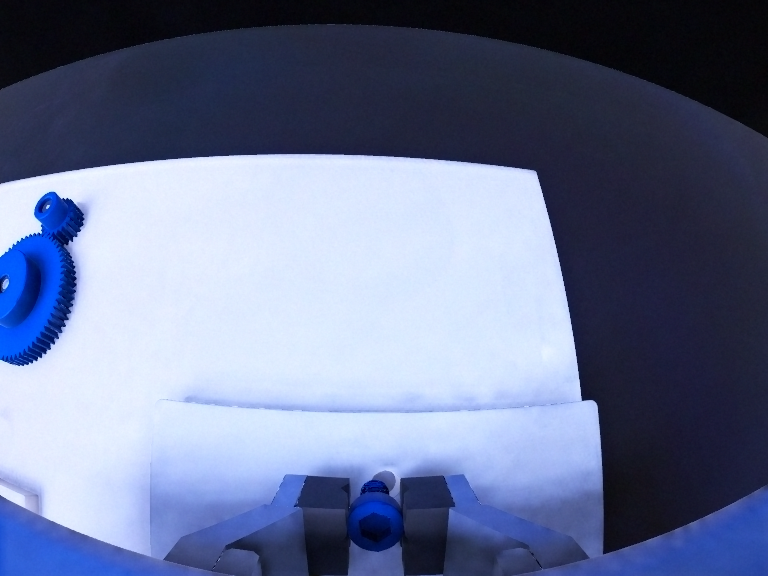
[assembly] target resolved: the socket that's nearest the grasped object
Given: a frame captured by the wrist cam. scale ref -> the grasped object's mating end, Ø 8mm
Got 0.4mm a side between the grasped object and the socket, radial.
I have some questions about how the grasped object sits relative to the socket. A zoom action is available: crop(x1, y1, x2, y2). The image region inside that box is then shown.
crop(320, 450, 420, 550)
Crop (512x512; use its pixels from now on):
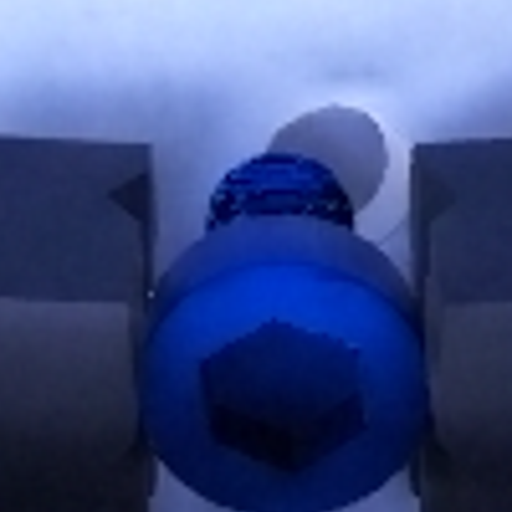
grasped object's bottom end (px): (279, 217)
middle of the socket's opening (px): (337, 180)
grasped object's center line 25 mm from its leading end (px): (283, 372)
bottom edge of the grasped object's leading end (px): (279, 283)
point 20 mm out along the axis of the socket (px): (374, 223)
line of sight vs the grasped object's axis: 17°
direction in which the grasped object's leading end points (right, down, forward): [-0.03, 0.24, 0.97]
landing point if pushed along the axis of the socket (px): (276, 209)
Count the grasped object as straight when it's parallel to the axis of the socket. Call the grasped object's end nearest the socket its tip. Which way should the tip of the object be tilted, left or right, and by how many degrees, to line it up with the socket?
Left, 3 degrees
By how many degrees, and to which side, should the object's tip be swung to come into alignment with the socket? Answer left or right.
3 degrees, left
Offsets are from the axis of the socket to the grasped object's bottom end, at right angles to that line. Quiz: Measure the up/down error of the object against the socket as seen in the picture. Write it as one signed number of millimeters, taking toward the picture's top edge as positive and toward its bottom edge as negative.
-1.7 mm
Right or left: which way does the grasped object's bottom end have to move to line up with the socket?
right
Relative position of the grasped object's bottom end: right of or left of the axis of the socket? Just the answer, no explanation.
left
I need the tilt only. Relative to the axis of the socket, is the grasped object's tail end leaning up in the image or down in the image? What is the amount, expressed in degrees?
down, 9°
